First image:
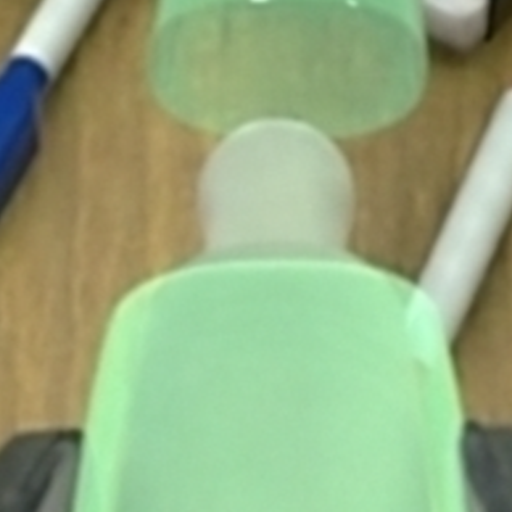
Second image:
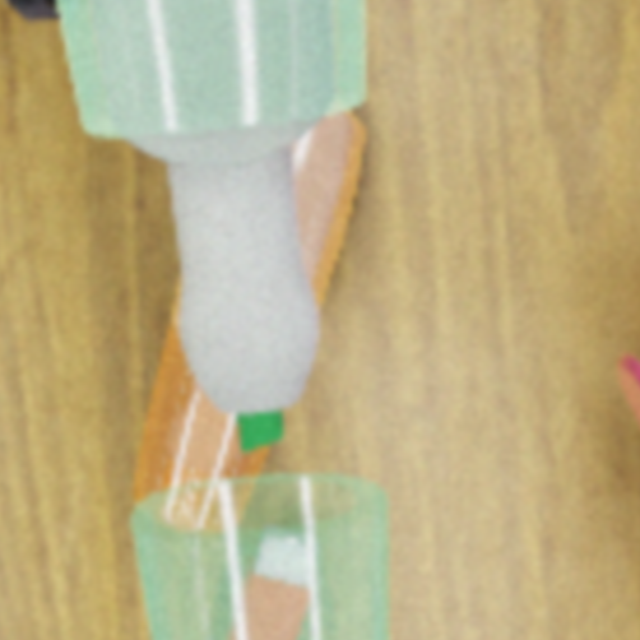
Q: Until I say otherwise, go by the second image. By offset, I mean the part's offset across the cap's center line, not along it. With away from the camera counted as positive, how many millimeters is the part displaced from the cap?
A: 2.0 mm

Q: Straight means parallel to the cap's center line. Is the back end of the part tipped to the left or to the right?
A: left

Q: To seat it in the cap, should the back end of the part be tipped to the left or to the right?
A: right

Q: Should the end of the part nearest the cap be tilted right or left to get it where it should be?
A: left

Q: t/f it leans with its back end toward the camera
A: true

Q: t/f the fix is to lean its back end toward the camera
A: false

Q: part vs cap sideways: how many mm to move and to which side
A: 0.8 mm, left

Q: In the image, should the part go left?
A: Yes
